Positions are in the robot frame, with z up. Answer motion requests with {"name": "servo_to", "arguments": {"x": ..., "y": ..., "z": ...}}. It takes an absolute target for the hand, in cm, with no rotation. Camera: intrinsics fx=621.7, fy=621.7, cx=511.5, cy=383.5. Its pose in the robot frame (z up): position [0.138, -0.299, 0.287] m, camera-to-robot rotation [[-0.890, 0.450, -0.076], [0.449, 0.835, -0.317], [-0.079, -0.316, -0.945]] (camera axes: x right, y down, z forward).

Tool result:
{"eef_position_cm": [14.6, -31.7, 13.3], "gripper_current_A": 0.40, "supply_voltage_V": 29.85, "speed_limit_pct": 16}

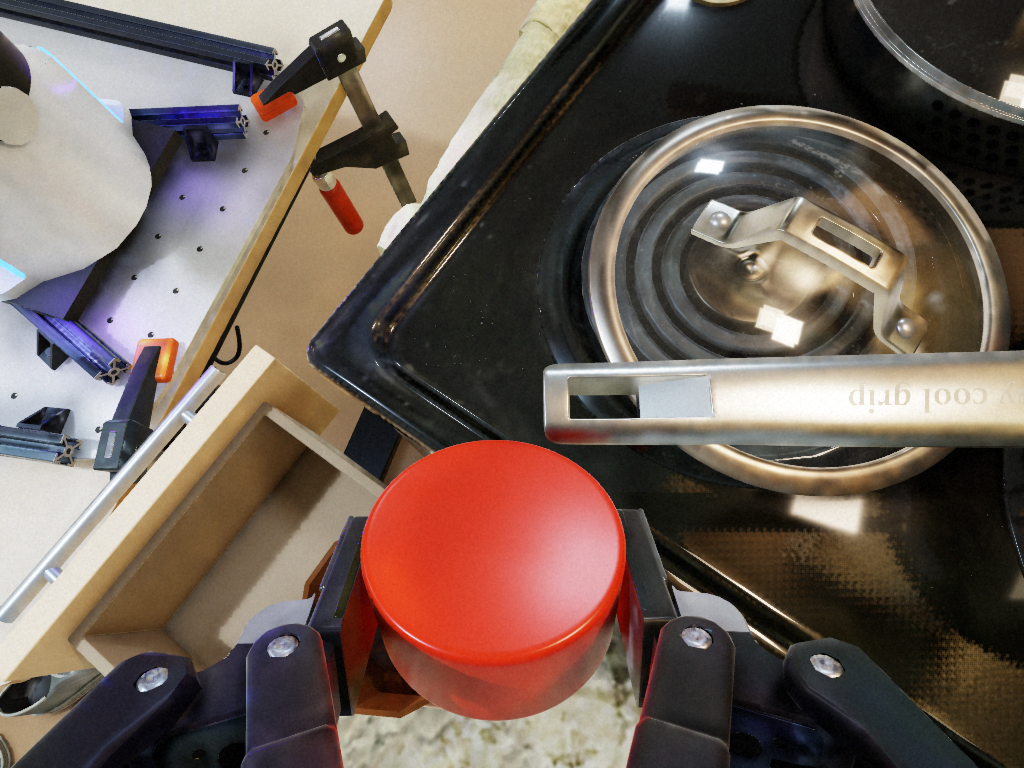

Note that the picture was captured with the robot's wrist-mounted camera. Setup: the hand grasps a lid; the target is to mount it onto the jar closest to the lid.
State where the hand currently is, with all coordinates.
[14.6, -31.7, 13.3]

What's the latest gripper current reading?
0.40 A

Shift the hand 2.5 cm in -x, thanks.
{"name": "servo_to", "arguments": {"x": 12.1, "y": -31.7, "z": 13.3}}

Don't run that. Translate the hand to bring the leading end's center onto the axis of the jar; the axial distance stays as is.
{"name": "servo_to", "arguments": {"x": 17.5, "y": -32.8, "z": 13.3}}
